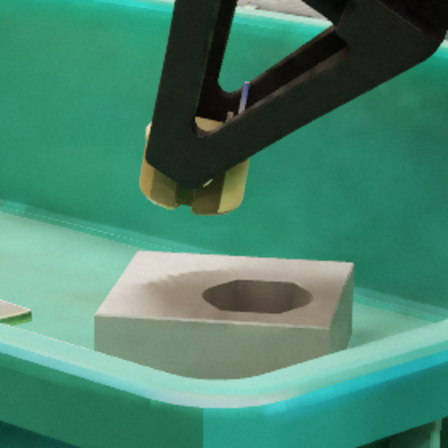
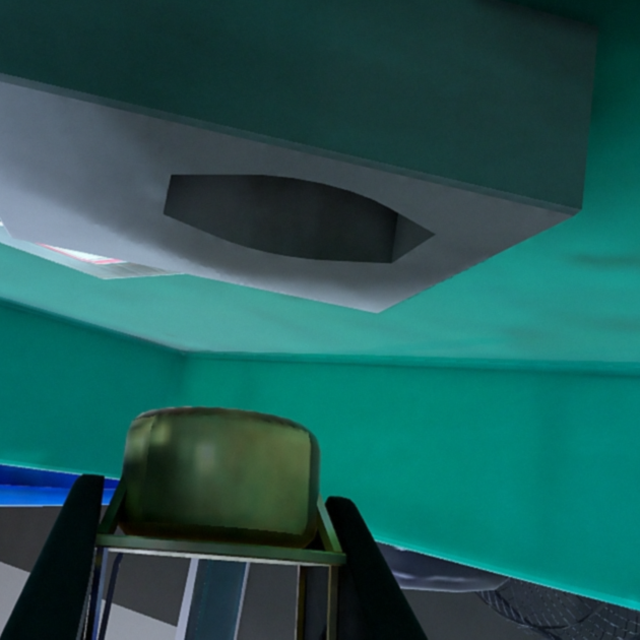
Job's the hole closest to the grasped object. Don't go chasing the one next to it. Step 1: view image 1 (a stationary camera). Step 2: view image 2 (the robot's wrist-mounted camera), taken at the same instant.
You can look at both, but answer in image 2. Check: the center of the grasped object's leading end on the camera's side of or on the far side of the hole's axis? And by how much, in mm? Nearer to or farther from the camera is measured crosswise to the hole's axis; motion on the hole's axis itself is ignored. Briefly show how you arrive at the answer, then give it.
Image 2: leading end at (223, 422), hole at (291, 223)
Image 1: leading end at (189, 200), hole at (257, 296)
Let g be the gap along the axis, d the offset away from image 2's camera, and s the offset to the right in image 2
s ≈ -4.2 mm
In image 2 it looks 28.1 mm out along the axis: 0.95 g + 0.31 d + 0.01 s = 28.1
In image 1 it looks -18.0 mm across the axis (right is positive): -1.0 d + 0.02 s = -18.0
Solving: g = 23.8 mm, d = 17.9 mm
So: 17.9 mm to the far side
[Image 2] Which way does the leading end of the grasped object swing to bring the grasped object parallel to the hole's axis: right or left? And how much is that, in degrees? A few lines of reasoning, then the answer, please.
Leading end at (223, 422)
20 mm back along its center line: (210, 578)
If it were straight, that would be at (197, 574)
The difference has a component of 14.5 px right
At about 7.72 px/mm, that's 14.5 / 7.72 = 1.9 mm
Its tail end leans asin(1.9 / 20) = 5° that way, so its leading end points left
So: 5° right
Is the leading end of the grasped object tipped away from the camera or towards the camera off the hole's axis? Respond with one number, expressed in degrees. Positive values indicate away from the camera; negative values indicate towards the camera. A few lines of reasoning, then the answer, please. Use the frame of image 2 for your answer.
If it were straight, the grasped object would be seen about 88° from end-on
It's seen about 79° from end-on
Its tail end leans 88 - 79 = 9° towards the camera, so its leading end points away from the camera
So: 9
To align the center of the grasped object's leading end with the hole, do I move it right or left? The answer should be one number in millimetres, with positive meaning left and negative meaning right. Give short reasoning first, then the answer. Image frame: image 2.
Leading end at (223, 422), hole at (291, 223)
Gap along the axis ≈ 23.7 mm
Pushed straight in, it lands at (253, 257)
Its miss has a component of 32.0 px left
Scale that way ≈ 7.65 px/mm
Offset = 32.0 / 7.65 = 4.2 mm
So: -4.2
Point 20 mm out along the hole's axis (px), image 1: (259, 220)
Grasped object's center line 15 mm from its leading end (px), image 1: (198, 145)
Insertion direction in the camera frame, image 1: [-0.01, 0.96, 0.26]
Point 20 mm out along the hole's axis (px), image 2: (263, 389)
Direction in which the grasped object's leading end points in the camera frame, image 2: [0.07, -0.94, 0.33]
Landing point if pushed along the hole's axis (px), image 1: (187, 290)
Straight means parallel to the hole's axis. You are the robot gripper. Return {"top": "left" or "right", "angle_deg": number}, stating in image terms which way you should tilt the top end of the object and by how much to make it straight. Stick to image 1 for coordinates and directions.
{"top": "left", "angle_deg": 9}
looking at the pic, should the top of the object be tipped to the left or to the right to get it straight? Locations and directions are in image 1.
left
